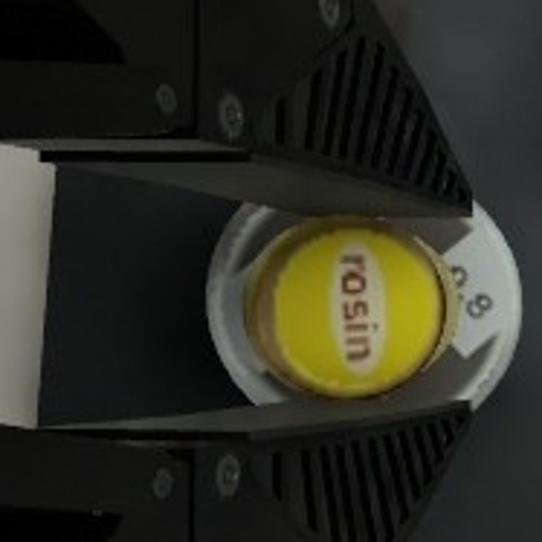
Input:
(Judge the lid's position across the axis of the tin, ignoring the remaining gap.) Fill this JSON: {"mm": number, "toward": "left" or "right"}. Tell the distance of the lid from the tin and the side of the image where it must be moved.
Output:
{"mm": 6, "toward": "right"}
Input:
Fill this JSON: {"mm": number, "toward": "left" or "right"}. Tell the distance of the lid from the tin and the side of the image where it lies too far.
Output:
{"mm": 6, "toward": "left"}
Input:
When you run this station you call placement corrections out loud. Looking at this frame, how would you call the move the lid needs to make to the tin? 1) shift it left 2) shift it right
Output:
2
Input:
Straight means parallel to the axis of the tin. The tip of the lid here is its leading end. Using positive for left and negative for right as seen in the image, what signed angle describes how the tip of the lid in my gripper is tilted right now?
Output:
17°
